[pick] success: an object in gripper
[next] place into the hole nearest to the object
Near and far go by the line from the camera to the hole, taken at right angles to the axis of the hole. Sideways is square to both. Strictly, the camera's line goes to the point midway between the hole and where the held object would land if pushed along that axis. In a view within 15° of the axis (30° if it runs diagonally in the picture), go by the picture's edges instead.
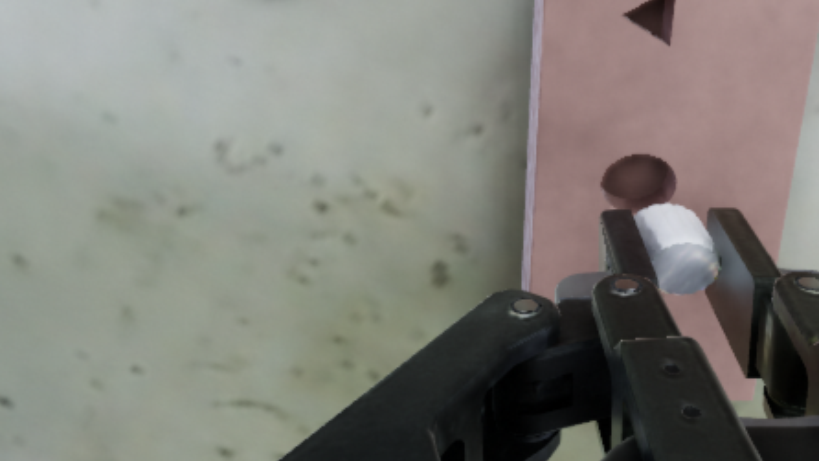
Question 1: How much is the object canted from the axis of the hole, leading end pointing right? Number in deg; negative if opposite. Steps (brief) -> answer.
Leading end at (663, 234)
10 mm back along its center line: (675, 254)
If it were straight, that would be at (674, 254)
The difference has a component of 0.9 px right
At about 4.5 px/mm, that's 0.9 / 4.5 = 0.2 mm
Its rear end leans asin(0.2 / 10) = 1° that way, so its leading end points left
Answer: -1
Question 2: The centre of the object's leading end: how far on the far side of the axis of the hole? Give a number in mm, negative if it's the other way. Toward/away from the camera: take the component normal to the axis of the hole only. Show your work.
Leading end at (663, 234), hole at (638, 184)
Gap along the axis ≈ 25.0 mm
Pushed straight in, it lands at (640, 190)
Its miss has a component of 6.2 px to the far side
Scale that way ≈ 3.35 px/mm
Offset = 6.2 / 3.35 = 1.9 mm
Answer: 1.9
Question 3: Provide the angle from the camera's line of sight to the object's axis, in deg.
31°
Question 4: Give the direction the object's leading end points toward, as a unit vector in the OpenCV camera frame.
[-0.05, -0.33, 0.94]
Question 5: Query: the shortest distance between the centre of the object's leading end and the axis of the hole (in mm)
1.9 mm
